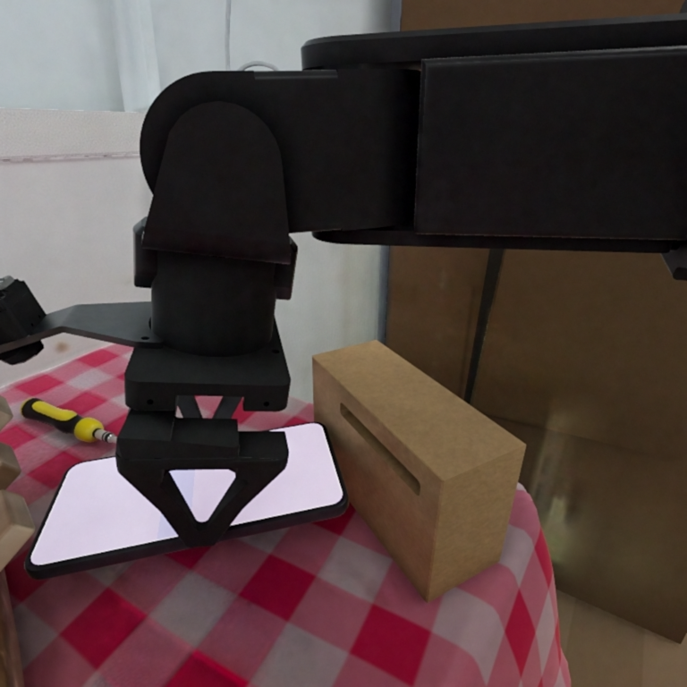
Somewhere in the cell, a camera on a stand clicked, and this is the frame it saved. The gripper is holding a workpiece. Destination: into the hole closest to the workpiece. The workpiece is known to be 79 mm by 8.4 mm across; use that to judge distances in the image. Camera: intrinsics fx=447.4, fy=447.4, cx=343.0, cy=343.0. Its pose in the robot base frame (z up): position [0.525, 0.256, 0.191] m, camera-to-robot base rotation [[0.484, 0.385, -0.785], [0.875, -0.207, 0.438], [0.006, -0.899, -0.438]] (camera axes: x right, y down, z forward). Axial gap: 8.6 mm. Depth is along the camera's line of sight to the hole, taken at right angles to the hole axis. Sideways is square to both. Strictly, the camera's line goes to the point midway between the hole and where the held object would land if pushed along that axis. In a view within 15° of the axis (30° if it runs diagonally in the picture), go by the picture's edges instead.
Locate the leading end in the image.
x=337, y=461

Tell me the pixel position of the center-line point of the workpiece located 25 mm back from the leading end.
x=297, y=468

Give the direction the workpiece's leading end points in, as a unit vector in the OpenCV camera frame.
[0.97, -0.14, 0.18]

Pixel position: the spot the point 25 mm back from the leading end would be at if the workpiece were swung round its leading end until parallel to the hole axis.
x=300, y=474

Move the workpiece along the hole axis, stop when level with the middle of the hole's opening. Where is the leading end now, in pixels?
x=349, y=456

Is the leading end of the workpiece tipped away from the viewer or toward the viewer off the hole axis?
toward

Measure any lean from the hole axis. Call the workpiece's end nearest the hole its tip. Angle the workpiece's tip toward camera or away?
away

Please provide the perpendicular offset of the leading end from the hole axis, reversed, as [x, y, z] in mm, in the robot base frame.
[28.0, 0.0, 30.1]

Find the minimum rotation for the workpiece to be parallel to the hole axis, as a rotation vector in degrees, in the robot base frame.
[-3, 0, 16]

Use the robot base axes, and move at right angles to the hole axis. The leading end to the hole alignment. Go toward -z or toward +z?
+z

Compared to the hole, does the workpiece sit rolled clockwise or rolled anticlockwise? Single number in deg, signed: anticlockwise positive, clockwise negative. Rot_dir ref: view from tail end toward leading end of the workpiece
-0.7

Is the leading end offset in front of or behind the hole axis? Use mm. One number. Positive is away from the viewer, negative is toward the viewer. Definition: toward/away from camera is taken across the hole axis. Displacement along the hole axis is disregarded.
41.1

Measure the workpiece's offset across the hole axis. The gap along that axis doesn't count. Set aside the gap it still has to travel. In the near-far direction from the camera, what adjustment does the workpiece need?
Move it nearer the camera.

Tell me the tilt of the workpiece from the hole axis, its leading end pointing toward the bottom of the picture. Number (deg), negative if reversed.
9.0

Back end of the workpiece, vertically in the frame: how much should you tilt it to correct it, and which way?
9.0°, down
